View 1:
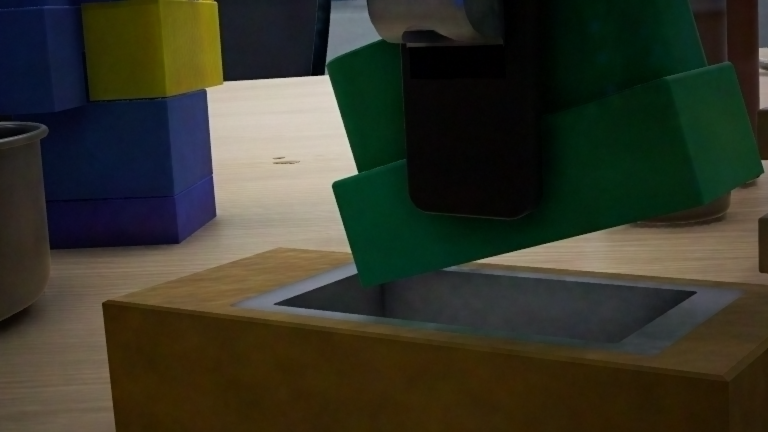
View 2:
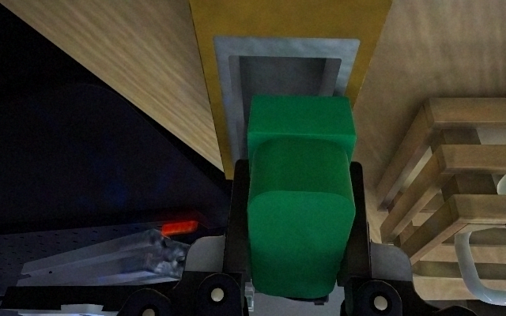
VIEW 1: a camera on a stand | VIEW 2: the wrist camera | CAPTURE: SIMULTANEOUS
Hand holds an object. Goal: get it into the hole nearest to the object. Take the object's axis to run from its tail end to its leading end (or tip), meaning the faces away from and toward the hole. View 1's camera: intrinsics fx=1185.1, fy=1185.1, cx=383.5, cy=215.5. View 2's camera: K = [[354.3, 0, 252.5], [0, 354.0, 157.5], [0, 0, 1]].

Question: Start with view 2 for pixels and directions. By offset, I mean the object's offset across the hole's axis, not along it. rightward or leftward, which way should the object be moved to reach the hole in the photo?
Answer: leftward
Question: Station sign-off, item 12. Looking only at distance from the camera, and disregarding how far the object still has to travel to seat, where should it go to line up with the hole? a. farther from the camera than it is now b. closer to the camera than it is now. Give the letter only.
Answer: b
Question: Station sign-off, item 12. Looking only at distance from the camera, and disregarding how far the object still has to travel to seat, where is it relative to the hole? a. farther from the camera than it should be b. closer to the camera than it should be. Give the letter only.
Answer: a
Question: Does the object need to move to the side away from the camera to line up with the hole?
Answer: No
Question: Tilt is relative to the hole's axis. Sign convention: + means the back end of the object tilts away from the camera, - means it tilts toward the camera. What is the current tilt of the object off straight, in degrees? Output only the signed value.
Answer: -15
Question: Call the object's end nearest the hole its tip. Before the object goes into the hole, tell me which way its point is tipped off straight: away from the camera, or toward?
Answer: Away
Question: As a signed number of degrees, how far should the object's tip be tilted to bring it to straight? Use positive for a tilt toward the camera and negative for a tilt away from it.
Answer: +15°
